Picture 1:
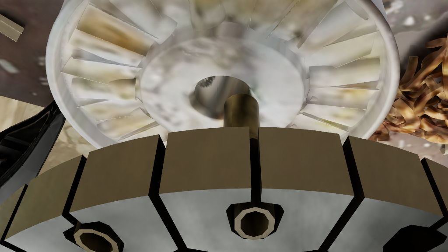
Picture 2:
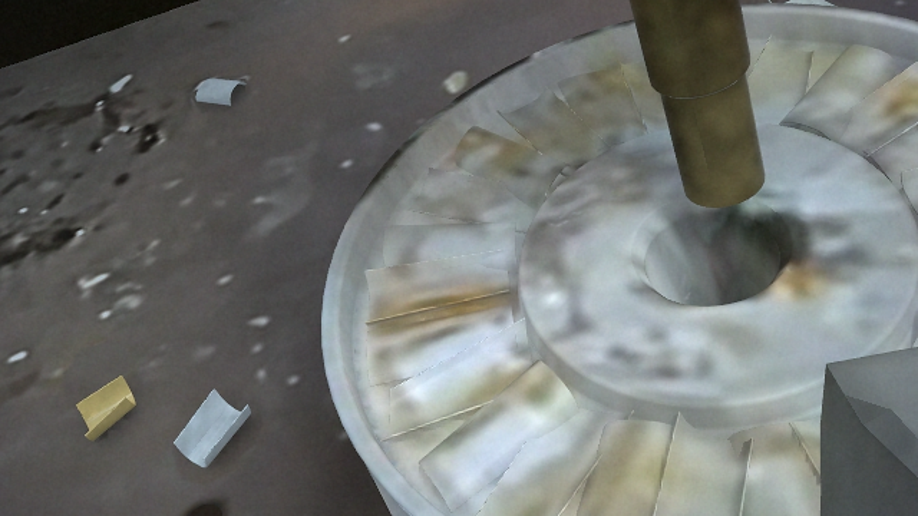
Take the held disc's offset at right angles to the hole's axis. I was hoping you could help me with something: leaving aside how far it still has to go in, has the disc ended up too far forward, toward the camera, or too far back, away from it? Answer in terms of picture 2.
back
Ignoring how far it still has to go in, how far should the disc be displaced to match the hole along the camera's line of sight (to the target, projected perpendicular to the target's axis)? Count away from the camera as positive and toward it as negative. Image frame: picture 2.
-8 mm
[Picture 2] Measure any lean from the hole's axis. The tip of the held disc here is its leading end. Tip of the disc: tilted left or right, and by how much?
Right by 6°
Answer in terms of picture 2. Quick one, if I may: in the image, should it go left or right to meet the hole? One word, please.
left
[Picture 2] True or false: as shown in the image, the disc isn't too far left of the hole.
True
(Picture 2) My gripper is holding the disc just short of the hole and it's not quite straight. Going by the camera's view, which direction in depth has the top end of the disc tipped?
Away from the camera
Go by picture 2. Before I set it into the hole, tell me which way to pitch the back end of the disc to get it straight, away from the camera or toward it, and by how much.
Toward the camera by 7°
